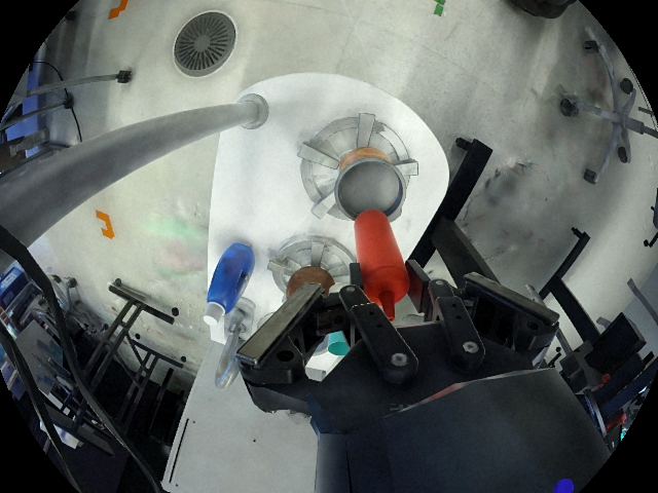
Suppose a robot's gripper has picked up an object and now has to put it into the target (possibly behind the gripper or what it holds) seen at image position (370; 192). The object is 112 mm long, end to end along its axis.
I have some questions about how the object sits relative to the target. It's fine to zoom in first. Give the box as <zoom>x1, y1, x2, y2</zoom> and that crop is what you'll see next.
<zoom>260, 110, 490, 340</zoom>
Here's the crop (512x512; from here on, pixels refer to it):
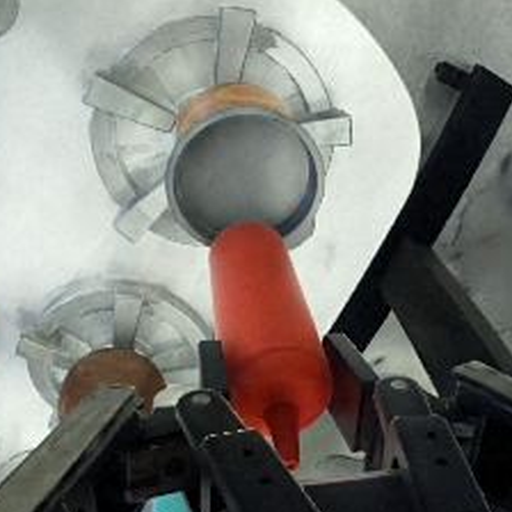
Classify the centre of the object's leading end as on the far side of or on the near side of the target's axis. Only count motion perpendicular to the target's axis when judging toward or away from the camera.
Far side
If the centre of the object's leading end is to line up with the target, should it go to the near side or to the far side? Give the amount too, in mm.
30.9 mm to the near side
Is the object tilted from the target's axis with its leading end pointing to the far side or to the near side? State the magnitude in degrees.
0 degrees
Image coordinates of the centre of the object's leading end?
(247, 256)
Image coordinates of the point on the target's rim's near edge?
(228, 116)
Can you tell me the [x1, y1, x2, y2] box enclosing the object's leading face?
[208, 220, 286, 290]
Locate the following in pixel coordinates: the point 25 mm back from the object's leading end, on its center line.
(254, 288)
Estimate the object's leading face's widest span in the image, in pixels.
79
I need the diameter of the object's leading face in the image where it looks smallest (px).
69
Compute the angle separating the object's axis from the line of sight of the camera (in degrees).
30
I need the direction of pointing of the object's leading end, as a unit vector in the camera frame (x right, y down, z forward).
[0.04, -0.56, 0.83]
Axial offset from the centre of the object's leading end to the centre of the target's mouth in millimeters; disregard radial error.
3.7 mm
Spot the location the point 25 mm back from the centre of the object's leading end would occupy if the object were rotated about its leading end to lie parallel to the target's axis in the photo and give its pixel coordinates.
(254, 287)
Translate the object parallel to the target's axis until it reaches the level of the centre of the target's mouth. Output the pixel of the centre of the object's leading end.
(246, 252)
